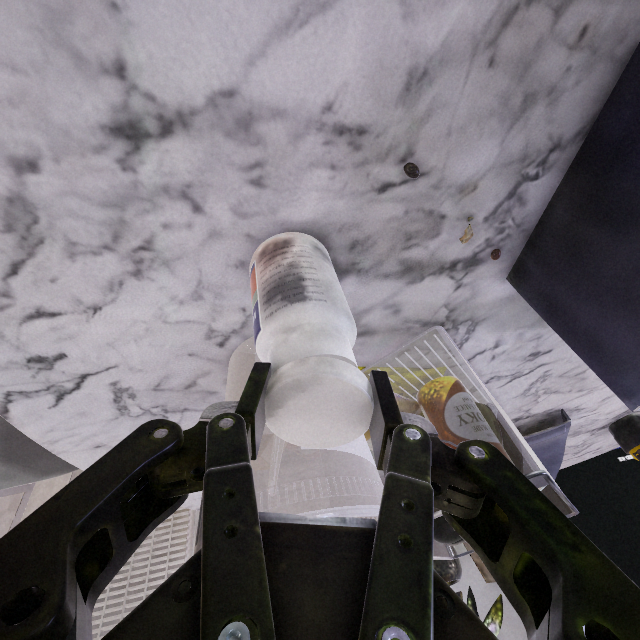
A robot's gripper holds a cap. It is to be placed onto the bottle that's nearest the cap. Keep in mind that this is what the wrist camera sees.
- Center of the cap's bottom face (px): (318, 396)
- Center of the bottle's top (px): (316, 383)
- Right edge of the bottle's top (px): (359, 373)
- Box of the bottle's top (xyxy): [270, 354, 359, 408]
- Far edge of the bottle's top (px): (321, 406)
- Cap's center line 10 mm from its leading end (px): (318, 414)
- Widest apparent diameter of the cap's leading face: 107 px
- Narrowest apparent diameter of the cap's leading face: 74 px
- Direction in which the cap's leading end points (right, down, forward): [0.02, -0.57, 0.82]
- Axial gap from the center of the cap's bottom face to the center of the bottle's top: 7.2 mm
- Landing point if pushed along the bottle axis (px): (315, 382)

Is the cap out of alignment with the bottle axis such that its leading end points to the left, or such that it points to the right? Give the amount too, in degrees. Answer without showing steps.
Right, 10°

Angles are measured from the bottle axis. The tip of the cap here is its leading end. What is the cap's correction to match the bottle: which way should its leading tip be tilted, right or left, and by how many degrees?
Left, 10 degrees

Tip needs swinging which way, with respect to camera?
Toward the camera.

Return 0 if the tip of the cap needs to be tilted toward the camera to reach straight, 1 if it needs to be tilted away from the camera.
0
